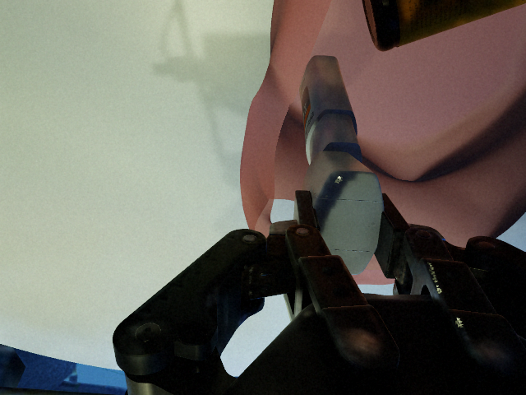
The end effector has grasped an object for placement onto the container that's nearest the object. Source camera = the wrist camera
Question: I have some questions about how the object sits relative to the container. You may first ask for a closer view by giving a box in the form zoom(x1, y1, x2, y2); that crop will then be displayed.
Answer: zoom(190, 80, 430, 320)
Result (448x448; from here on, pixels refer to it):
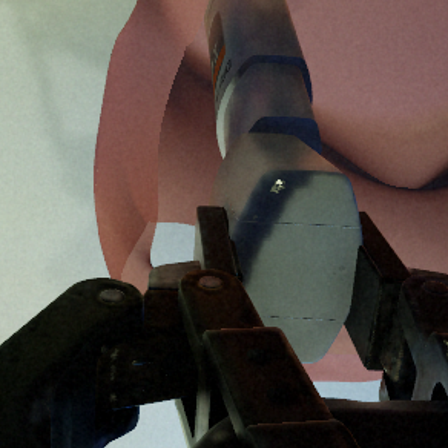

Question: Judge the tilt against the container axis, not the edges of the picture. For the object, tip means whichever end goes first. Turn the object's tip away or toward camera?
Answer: toward

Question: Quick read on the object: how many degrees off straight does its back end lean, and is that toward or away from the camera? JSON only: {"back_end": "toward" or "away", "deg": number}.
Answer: {"back_end": "toward", "deg": 26}

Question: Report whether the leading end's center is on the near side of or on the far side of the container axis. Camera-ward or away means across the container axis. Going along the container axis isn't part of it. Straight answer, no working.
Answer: Far side

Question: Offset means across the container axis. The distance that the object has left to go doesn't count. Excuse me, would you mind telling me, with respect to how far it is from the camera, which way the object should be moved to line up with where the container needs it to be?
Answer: Nearer the camera

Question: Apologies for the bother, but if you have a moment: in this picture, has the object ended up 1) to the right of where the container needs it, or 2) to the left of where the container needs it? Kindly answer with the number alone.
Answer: 2

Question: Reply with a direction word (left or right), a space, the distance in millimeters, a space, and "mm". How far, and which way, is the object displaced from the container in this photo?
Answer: left 5.9 mm

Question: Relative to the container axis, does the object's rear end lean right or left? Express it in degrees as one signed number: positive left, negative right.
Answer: -7

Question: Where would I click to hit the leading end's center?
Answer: (260, 212)

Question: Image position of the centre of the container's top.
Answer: (274, 173)

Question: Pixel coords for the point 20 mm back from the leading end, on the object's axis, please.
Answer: (273, 236)

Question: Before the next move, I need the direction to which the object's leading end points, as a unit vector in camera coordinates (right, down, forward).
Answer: [0.00, -0.31, 0.95]

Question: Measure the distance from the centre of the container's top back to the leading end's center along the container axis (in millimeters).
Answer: 13.2 mm

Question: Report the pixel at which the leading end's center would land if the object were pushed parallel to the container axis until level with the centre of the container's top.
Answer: (254, 181)
